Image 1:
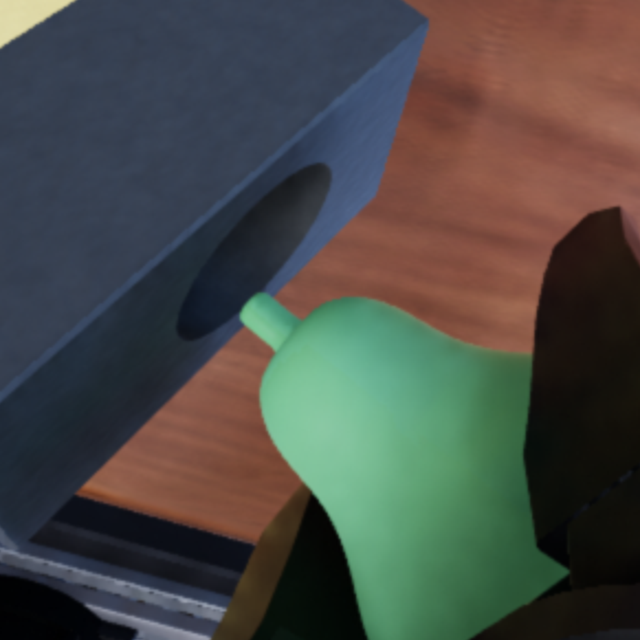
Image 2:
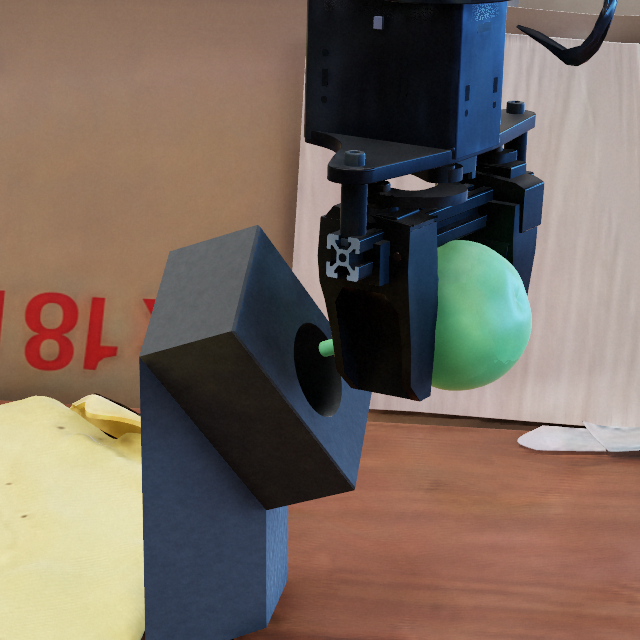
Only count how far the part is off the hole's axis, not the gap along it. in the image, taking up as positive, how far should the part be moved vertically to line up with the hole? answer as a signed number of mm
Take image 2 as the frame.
-5.2 mm

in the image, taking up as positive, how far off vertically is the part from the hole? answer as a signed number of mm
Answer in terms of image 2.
+5.2 mm

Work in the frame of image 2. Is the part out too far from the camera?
No

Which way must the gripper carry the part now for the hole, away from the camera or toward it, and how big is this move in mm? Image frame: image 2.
Away from the camera, 3.2 mm.

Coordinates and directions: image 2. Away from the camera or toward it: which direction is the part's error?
Toward the camera.
